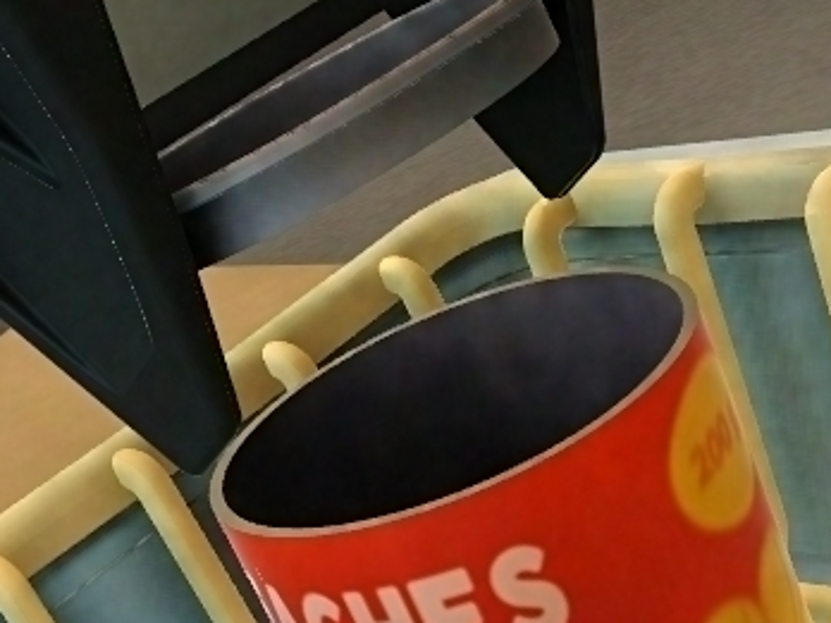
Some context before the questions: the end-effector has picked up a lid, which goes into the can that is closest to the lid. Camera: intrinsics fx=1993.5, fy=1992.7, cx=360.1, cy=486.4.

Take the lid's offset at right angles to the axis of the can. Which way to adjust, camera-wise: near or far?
Near.
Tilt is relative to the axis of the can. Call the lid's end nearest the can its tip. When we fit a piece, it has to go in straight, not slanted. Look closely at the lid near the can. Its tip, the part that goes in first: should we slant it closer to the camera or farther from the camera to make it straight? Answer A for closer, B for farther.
B
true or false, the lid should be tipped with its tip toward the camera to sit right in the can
false
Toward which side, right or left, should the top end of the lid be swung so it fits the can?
right
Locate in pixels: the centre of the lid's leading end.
x=333, y=164
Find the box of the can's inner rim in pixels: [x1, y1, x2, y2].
[223, 273, 684, 534]
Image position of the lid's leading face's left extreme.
x=113, y=288
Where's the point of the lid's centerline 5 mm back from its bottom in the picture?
x=311, y=125
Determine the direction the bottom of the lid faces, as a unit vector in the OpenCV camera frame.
[0.48, 0.83, 0.27]
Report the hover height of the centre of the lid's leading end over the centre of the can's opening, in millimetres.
30.5
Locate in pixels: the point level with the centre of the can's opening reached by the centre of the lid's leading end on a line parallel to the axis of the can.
x=434, y=393
